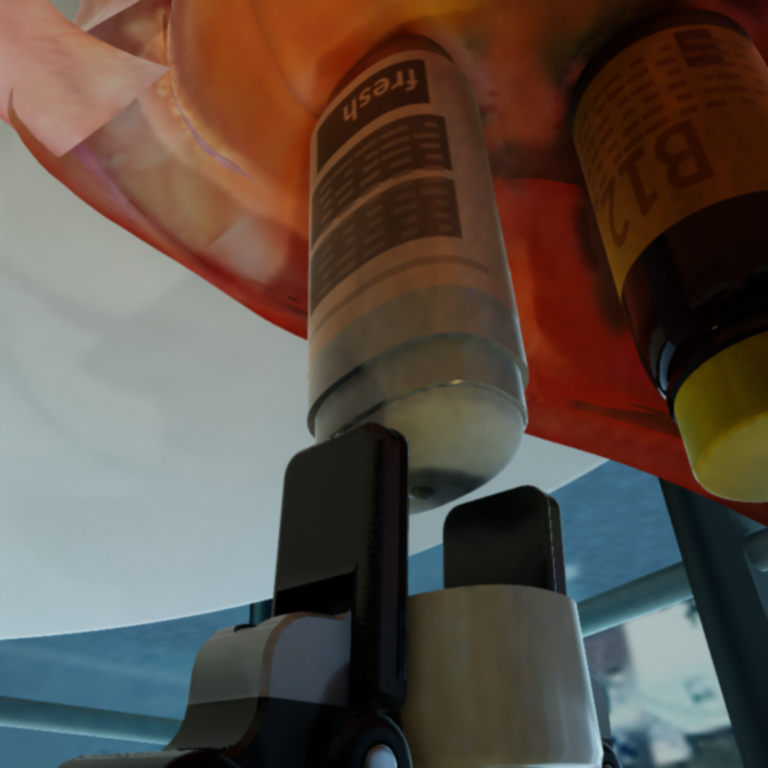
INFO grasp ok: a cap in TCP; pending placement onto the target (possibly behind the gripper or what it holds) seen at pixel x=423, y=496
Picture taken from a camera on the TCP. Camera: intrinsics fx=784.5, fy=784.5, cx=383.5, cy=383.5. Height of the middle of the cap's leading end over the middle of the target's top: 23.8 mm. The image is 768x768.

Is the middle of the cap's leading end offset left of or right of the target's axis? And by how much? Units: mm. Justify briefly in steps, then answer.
Leading end at [431, 627], target at [423, 496]
Gap along the axis ≈ 23.8 mm
Pushed straight on, it lands at [418, 485]
Its miss has a component of 3.5 px left
Scale that way ≈ 5.96 px/mm
Offset = 3.5 / 5.96 = 0.6 mm
Answer: Left, 0.6 mm

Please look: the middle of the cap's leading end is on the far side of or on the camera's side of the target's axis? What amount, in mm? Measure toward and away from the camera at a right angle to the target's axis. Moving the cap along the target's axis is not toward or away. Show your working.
Leading end at [431, 627], target at [423, 496]
Gap along the axis ≈ 23.8 mm
Pushed straight on, it lands at [418, 485]
Its miss has a component of 10.4 px towards the camera
Scale that way ≈ 2.81 px/mm
Offset = 10.4 / 2.81 = 3.7 mm
Answer: Camera's side, 3.7 mm

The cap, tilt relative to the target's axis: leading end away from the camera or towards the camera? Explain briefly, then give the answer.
Leading end at [431, 627]
10 mm back along its center line: [437, 699]
If it were straight, that would be at [437, 698]
The difference has a component of 1.6 px away from the camera
At about 1.82 px/mm, that's 1.6 / 1.82 = 0.9 mm
Its back end leans asin(0.9 / 10) = 5° that way, so its leading end points towards the camera
Answer: Towards
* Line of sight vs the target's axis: 62°
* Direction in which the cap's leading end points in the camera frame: [-0.06, -0.86, 0.51]
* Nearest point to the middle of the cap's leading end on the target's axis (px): [436, 635]
